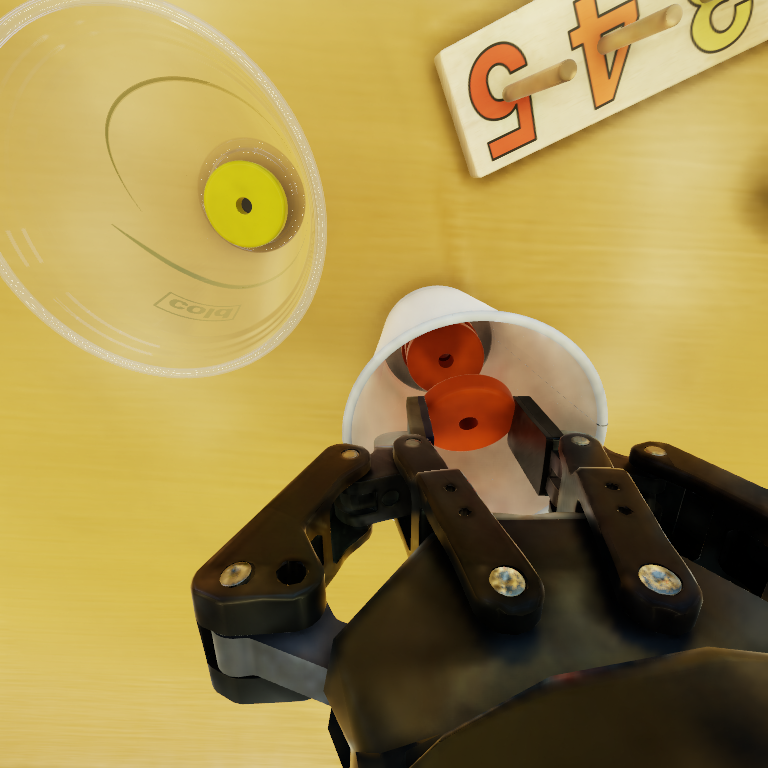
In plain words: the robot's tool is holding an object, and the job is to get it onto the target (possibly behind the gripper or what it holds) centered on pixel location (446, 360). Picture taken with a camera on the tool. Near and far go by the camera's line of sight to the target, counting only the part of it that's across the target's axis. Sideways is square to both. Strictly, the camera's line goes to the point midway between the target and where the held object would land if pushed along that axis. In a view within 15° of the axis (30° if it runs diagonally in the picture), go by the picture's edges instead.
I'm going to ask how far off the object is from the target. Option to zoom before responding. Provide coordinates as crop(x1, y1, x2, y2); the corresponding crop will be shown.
crop(330, 260, 550, 480)
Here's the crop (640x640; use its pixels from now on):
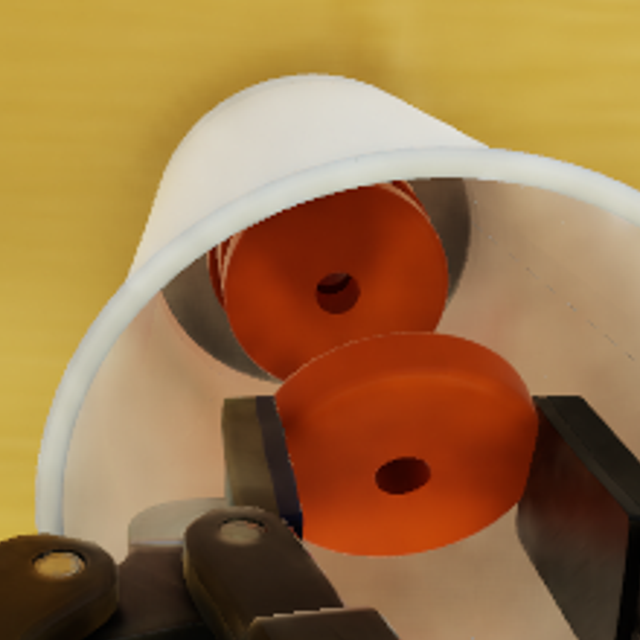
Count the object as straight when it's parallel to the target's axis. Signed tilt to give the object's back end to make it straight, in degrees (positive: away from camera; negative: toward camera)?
-18.6°
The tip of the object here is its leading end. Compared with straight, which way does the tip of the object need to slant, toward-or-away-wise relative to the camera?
Away from the camera
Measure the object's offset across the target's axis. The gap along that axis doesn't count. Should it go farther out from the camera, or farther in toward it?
Farther in toward the camera, 3.7 mm.
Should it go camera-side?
Yes.
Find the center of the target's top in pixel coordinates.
[338, 293]
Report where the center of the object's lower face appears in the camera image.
[390, 426]
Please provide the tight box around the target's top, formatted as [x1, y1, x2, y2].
[228, 186, 449, 394]
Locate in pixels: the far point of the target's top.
[375, 386]
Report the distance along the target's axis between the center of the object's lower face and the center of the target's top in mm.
41.4 mm
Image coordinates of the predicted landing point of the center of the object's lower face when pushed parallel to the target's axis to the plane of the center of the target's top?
[345, 312]
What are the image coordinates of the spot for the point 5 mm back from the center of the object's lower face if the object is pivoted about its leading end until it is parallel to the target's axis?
[397, 443]
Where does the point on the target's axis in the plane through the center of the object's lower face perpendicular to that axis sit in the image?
[382, 404]
